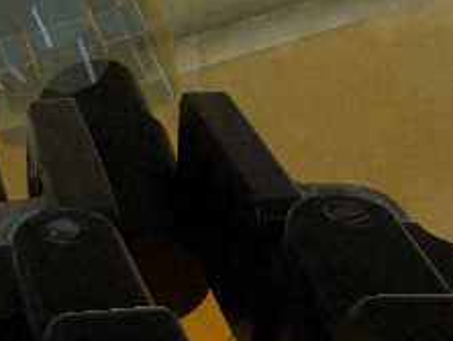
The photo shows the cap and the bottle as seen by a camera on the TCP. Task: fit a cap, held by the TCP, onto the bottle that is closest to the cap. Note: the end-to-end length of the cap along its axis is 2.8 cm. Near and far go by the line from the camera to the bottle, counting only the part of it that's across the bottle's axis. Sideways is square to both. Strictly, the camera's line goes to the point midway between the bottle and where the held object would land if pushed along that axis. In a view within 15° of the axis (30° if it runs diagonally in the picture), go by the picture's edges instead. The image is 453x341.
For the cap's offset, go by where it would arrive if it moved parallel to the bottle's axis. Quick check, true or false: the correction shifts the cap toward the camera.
True

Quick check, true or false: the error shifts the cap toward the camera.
False

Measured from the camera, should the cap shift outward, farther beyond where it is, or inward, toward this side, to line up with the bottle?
Inward

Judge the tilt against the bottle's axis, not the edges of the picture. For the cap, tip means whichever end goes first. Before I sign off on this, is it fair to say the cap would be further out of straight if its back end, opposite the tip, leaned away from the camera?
No

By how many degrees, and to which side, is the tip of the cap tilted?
5° to the right

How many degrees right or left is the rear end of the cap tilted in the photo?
5° left.
